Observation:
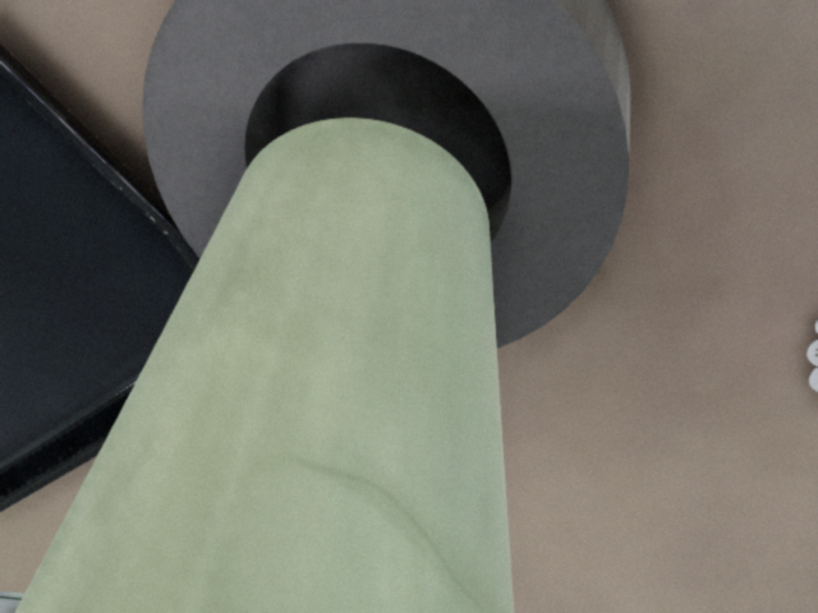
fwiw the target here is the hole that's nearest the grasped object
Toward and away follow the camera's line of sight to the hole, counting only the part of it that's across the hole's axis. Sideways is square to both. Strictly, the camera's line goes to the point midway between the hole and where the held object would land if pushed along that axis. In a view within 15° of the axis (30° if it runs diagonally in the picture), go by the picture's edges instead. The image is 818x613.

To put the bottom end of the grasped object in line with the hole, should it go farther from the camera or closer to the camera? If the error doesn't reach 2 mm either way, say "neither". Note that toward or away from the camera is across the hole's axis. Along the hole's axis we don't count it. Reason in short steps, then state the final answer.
Leading end at (363, 220), hole at (374, 176)
Gap along the axis ≈ 6.4 mm
Pushed straight in, it lands at (369, 207)
Its miss has a component of 30.8 px farther from the camera
Scale that way ≈ 3.15 px/mm
Offset = 30.8 / 3.15 = 9.8 mm
Answer: closer
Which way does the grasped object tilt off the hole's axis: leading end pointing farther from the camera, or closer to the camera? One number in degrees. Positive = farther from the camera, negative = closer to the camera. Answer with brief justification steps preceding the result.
Leading end at (363, 220)
50 mm back along its center line: (334, 361)
If it were straight, that would be at (307, 340)
The difference has a component of 9.8 px farther from the camera
At about 3.24 px/mm, that's 9.8 / 3.24 = 3.0 mm
Its back end leans asin(3.0 / 50) = 3° that way, so its leading end points closer to the camera
Answer: -3
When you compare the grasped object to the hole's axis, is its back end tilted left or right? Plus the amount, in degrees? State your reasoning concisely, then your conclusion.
Leading end at (363, 220)
50 mm back along its center line: (334, 361)
If it were straight, that would be at (307, 340)
The difference has a component of 33.5 px right
At about 4.53 px/mm, that's 33.5 / 4.53 = 7.4 mm
Its back end leans asin(7.4 / 50) = 9° that way, so its leading end points left
Answer: 9° right
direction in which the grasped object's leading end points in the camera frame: [0.09, -0.70, 0.71]
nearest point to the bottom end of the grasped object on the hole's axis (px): (368, 188)
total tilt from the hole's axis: 9°
